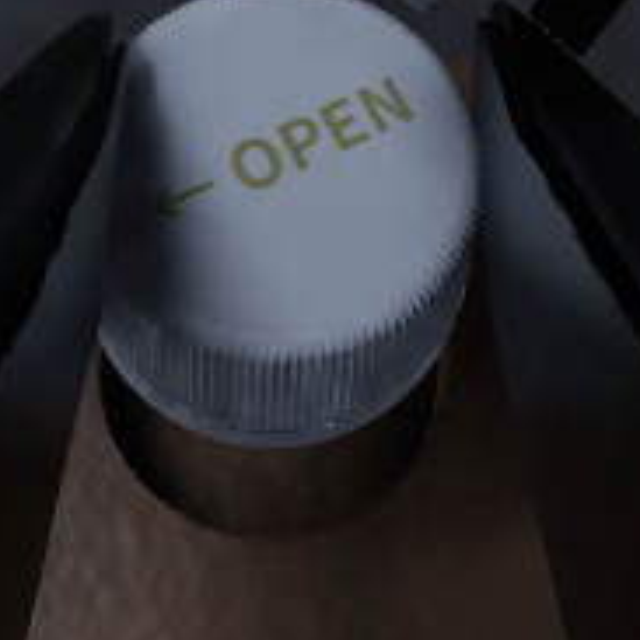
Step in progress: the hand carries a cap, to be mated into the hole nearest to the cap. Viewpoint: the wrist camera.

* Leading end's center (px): [275, 247]
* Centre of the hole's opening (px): [272, 334]
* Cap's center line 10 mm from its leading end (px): [278, 183]
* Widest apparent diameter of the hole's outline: 385 px
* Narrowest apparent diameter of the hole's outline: 355 px
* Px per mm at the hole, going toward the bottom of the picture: 11.8
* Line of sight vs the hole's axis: 12°
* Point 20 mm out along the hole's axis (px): [279, 279]
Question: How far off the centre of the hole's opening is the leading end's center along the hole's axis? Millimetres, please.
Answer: Unclear when looking along the axis: roughly 16 to 33 mm. A side view would settle it.
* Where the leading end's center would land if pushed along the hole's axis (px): [268, 322]
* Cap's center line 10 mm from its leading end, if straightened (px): [278, 210]
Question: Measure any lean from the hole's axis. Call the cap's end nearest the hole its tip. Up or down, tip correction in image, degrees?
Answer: Up 12°
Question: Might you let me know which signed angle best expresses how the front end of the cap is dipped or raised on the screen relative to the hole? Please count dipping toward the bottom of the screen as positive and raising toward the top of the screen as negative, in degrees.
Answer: +12°
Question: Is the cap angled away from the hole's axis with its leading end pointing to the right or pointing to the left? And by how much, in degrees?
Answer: 0°
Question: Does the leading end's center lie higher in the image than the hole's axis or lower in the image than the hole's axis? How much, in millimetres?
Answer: Higher, 1.0 mm
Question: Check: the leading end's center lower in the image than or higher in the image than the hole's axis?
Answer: Higher
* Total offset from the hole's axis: 1.1 mm
